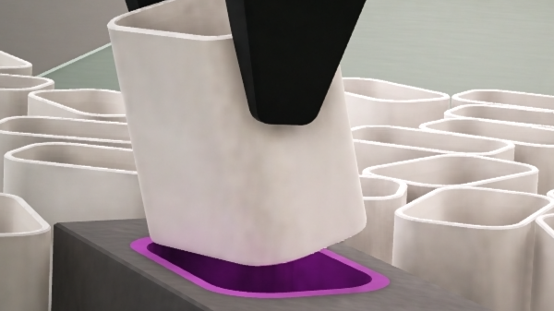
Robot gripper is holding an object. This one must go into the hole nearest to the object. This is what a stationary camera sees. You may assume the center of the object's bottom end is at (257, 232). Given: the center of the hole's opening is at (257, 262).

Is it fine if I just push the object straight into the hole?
Not yet. Tilt the object's rear end 13 degrees to the right and 6 degrees away from the viewer, pivoting on its lower end. Turn it 12 degrees clockwise, as seen from its rear end. Then guide it straight in.
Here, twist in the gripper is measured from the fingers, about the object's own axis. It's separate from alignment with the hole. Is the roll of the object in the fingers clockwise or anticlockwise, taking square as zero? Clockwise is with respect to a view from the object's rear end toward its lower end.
Anticlockwise
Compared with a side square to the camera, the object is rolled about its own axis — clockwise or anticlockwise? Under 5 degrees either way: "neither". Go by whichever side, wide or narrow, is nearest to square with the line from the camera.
Anticlockwise
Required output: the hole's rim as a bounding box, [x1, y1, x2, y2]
[147, 235, 371, 292]
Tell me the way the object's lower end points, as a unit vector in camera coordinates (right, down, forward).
[0.16, 0.95, 0.28]
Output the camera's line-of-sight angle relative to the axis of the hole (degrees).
77 degrees
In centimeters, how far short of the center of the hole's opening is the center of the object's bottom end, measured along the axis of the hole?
0.57 cm
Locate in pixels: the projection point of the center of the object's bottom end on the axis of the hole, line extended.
(258, 232)
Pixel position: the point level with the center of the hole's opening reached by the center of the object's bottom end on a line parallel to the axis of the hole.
(256, 262)
